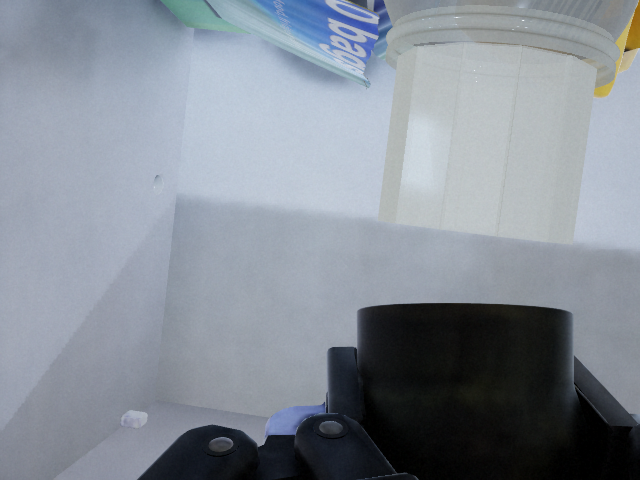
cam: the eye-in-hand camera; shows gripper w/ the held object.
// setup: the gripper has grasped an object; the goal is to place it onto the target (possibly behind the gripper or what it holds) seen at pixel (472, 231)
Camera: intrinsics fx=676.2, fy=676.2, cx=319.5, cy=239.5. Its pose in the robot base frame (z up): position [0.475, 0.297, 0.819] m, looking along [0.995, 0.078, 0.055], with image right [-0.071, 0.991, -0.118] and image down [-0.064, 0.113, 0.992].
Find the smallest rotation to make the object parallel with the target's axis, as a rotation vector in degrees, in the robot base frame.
[4, 14, 0]

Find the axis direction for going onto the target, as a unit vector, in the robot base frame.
[0.00, 0.00, -1.00]

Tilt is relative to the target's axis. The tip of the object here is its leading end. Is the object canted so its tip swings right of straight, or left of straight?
Left

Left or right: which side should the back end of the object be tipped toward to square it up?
Left

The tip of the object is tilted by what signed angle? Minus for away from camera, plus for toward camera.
-12°

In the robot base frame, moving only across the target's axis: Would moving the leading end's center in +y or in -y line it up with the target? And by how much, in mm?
-y, 0.5 mm

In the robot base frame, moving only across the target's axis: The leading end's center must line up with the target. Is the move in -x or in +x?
-x

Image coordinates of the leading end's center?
(462, 311)

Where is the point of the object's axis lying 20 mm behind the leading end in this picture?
(463, 404)

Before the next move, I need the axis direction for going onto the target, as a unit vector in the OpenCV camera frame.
[0.12, -0.99, -0.06]

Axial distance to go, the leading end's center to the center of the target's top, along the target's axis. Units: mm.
17.9 mm

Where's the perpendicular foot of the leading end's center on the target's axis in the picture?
(462, 312)

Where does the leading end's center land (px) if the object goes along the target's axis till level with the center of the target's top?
(472, 231)
